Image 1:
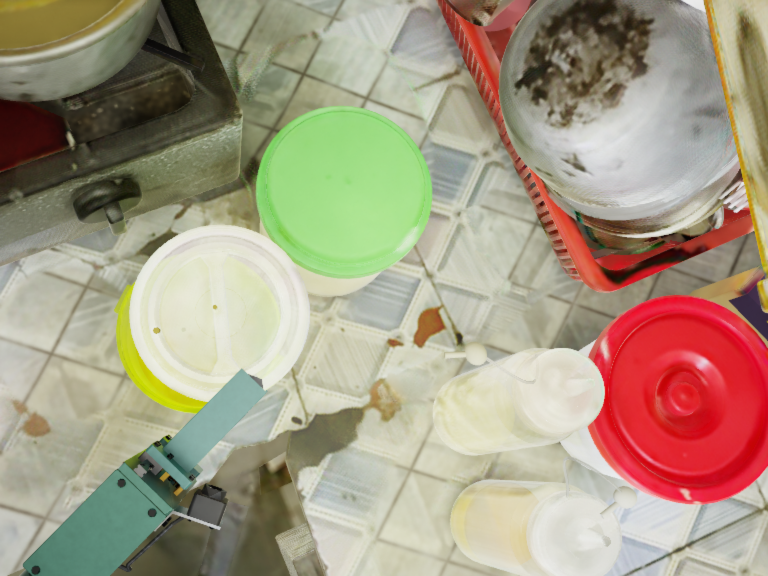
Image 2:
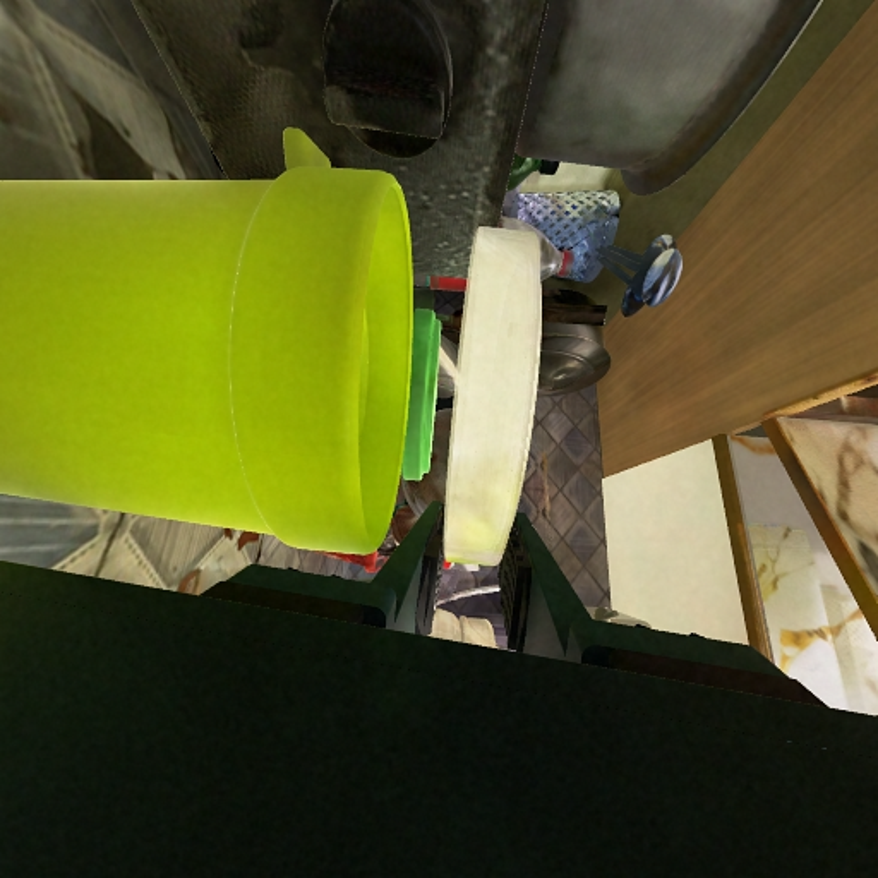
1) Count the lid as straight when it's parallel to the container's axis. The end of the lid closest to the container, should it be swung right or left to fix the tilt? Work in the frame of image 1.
It should be swung left.
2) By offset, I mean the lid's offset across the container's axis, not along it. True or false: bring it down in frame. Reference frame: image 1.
True
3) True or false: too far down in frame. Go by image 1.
False
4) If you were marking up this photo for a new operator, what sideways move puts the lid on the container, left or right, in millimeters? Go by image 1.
Left, 16.0 mm
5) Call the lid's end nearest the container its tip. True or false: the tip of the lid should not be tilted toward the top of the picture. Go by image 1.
True
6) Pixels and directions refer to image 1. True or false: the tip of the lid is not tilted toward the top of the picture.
False
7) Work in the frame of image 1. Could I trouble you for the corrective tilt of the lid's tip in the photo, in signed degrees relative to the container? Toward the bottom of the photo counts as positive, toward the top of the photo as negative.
+5°
